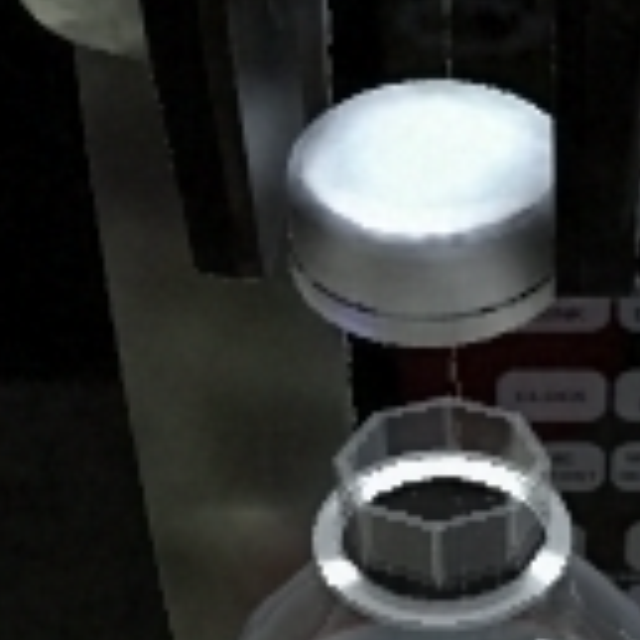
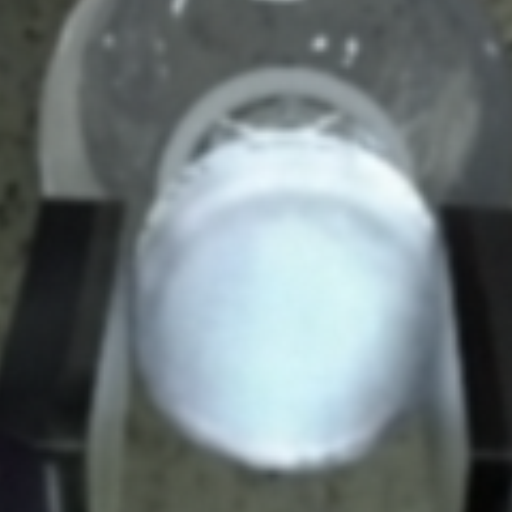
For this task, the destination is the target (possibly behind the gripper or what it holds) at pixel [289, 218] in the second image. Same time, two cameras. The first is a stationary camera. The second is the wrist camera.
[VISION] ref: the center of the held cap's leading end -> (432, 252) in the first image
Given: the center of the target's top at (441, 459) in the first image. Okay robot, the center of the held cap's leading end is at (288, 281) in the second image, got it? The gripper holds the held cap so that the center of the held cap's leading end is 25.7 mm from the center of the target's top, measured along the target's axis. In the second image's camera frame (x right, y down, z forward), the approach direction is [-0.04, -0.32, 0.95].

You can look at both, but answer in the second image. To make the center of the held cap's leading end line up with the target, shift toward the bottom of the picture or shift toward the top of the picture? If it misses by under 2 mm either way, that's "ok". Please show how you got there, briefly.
Leading end at (288, 281), target at (289, 218)
Gap along the axis ≈ 25.7 mm
Pushed straight on, it lands at (287, 220)
Its miss has a component of 1.9 px toward the bottom of the picture
Scale that way ≈ 9.36 px/mm
Offset = 1.9 / 9.36 = 0.2 mm
=> ok
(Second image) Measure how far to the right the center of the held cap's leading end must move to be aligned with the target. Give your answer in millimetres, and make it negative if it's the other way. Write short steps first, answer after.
Leading end at (288, 281), target at (289, 218)
Gap along the axis ≈ 25.7 mm
Pushed straight on, it lands at (287, 220)
Its miss has a component of 1.5 px to the left
Scale that way ≈ 9.59 px/mm
Offset = 1.5 / 9.59 = 0.2 mm
=> 0.2
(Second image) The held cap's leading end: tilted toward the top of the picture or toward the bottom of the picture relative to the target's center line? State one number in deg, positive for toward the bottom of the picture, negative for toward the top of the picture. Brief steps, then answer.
Leading end at (288, 281)
10 mm back along its center line: (288, 326)
If it were straight, that would be at (289, 310)
The difference has a component of 16.3 px toward the bottom of the picture
At about 11.47 px/mm, that's 16.3 / 11.47 = 1.4 mm
Its rear end leans asin(1.4 / 10) = 8° that way, so its leading end points toward the top of the picture
=> -8
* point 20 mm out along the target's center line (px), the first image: (436, 301)
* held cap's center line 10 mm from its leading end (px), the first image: (428, 169)
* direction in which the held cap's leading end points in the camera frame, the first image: [-0.05, 0.77, 0.63]
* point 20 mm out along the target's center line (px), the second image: (290, 263)
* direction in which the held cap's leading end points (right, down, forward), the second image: [-0.03, -0.45, 0.89]
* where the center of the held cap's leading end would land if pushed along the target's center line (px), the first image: (440, 460)
